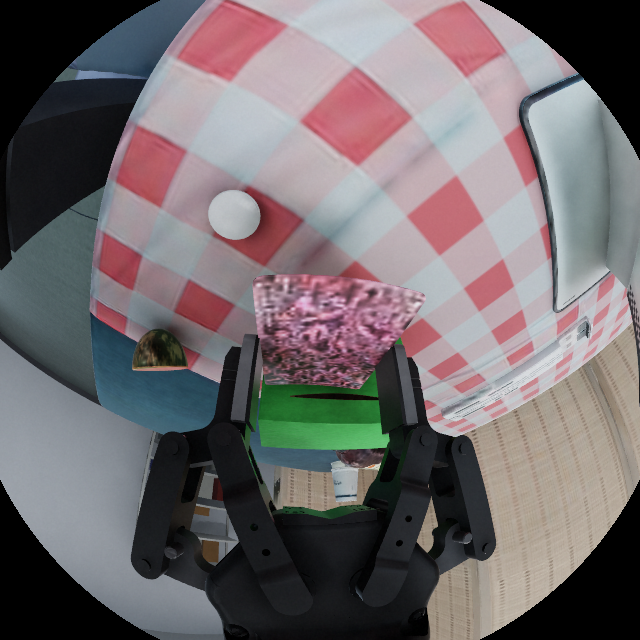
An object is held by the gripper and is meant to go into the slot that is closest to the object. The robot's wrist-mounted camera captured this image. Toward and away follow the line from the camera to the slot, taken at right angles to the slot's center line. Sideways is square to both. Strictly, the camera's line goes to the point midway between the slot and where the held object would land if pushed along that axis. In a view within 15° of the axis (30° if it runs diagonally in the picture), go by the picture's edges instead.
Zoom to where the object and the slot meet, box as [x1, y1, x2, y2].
[110, 220, 390, 500]
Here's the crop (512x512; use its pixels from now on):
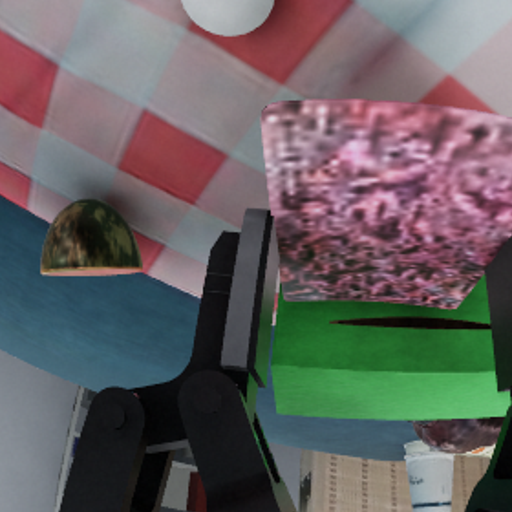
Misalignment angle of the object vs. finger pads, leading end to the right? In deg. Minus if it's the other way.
0
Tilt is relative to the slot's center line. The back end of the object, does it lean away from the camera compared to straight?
No
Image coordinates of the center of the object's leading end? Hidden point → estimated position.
(371, 303)
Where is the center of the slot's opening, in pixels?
(424, 322)
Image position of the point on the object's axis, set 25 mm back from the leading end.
(381, 272)
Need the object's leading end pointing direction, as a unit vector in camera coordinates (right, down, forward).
[-0.14, 0.59, 0.80]
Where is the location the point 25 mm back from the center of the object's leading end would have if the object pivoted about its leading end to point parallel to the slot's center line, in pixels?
(384, 262)
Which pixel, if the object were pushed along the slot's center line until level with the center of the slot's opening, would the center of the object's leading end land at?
(369, 307)
